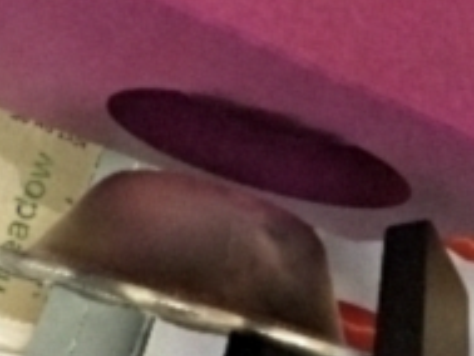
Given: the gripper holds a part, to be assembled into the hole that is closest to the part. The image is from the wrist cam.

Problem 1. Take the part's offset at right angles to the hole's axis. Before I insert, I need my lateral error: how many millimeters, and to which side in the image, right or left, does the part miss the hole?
5 mm, left
